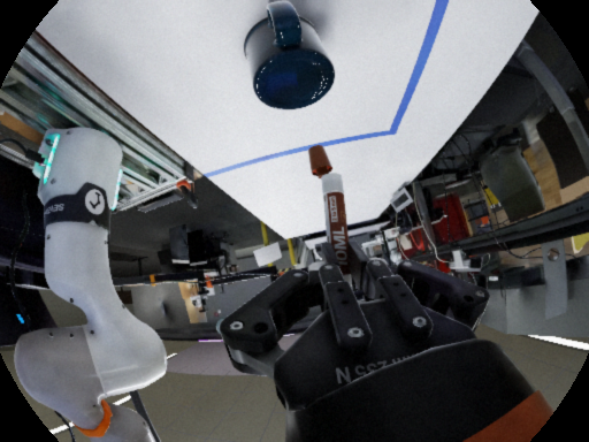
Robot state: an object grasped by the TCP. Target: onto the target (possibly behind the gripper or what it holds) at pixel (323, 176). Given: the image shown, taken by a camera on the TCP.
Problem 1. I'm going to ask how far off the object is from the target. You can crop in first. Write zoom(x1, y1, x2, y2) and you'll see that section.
zoom(270, 150, 390, 270)
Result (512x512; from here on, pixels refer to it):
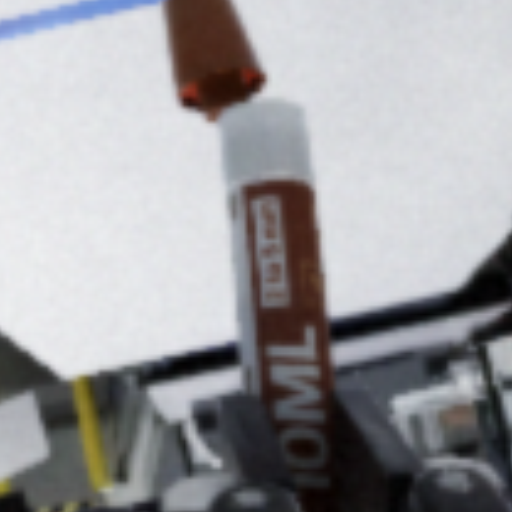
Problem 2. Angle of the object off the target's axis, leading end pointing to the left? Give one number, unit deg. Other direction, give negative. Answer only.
-9
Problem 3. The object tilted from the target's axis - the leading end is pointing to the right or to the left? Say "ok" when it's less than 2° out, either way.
Right
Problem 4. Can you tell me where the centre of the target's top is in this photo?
(228, 114)
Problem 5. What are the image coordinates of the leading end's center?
(261, 116)
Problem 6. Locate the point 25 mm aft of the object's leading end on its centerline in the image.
(274, 234)
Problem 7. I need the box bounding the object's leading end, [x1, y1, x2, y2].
[217, 97, 305, 133]
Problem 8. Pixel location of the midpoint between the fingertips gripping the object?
(293, 442)
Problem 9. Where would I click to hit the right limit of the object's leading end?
(305, 110)
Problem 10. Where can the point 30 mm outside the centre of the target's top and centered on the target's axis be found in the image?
(266, 253)
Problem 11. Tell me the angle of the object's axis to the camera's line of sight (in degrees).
67
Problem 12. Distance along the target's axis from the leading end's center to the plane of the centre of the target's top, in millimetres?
2 mm
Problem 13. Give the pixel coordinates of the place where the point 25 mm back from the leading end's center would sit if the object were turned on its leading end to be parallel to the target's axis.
(294, 231)
